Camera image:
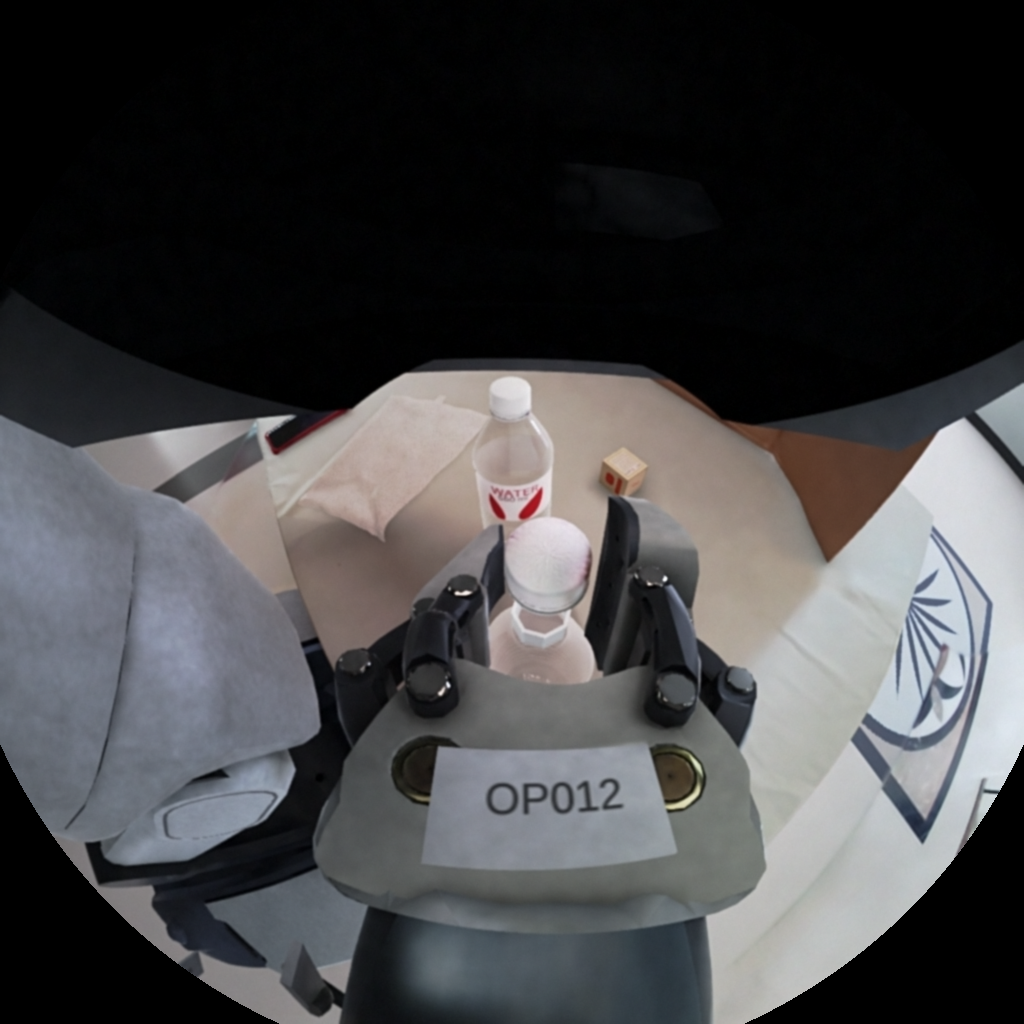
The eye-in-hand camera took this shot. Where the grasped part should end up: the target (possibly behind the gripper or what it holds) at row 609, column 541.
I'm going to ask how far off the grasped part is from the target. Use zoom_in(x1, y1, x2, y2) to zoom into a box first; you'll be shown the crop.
zoom_in(450, 480, 620, 650)
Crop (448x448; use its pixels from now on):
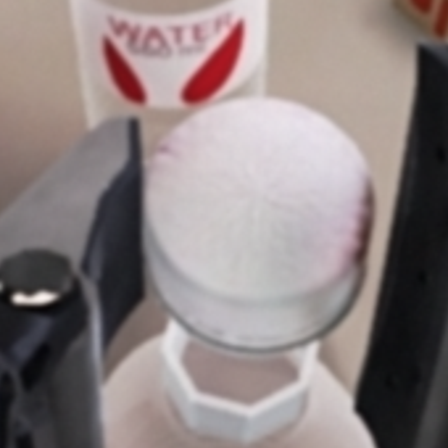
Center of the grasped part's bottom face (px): (257, 250)
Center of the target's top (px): (241, 340)
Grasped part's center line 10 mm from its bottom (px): (259, 222)
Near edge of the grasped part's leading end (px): (244, 356)
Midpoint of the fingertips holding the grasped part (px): (262, 157)
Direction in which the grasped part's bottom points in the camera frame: [0.04, 0.54, 0.84]
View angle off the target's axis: 24 degrees
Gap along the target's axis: 27 mm
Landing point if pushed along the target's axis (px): (247, 325)
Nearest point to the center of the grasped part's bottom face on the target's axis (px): (250, 267)
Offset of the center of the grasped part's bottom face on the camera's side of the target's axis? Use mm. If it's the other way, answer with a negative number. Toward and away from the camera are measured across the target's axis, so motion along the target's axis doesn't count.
-3
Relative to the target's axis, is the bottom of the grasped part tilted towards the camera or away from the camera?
Away
